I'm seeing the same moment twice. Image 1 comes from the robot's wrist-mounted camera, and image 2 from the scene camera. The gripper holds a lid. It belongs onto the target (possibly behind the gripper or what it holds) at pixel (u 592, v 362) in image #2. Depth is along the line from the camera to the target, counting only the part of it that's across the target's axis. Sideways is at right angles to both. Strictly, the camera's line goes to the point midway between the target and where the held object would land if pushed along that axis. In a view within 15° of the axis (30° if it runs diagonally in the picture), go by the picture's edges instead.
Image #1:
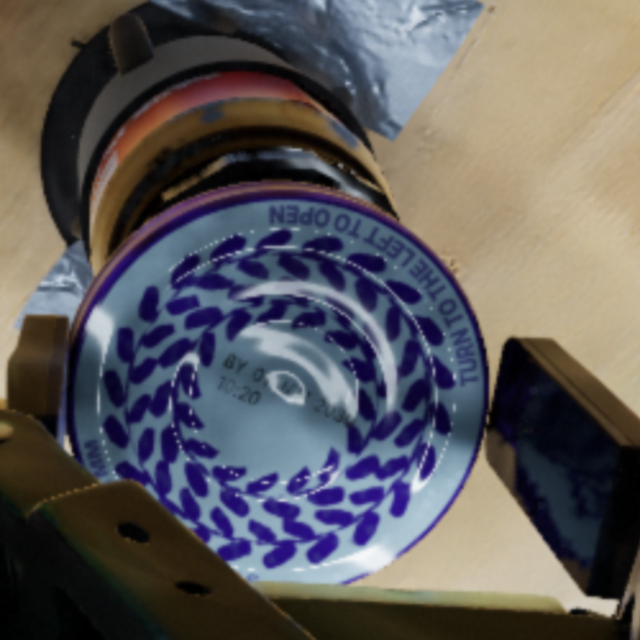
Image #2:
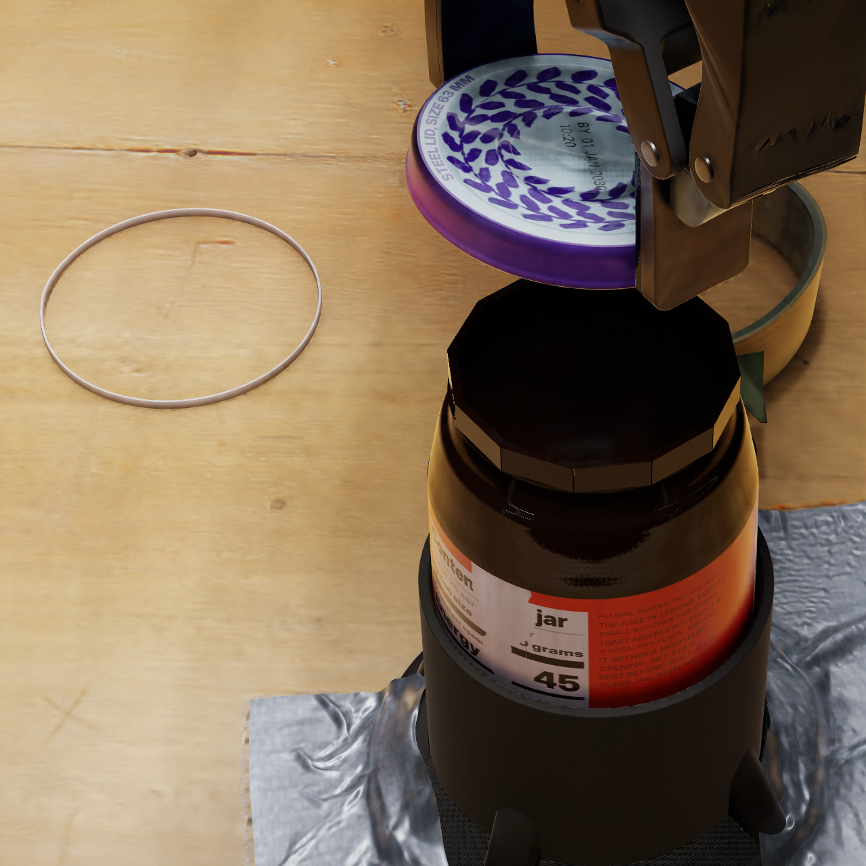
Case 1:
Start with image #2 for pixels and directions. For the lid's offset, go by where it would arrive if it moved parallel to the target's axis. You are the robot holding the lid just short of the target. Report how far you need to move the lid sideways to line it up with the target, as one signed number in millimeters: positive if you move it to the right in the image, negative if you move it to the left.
+4 mm

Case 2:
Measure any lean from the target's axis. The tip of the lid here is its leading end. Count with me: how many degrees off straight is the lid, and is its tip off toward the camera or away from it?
5 degrees, toward the camera.

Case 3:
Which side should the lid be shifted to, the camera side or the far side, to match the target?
The camera side, 7 mm.

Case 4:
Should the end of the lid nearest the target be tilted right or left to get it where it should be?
right

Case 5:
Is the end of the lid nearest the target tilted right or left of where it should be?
left

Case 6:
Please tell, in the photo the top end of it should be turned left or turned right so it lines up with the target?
left
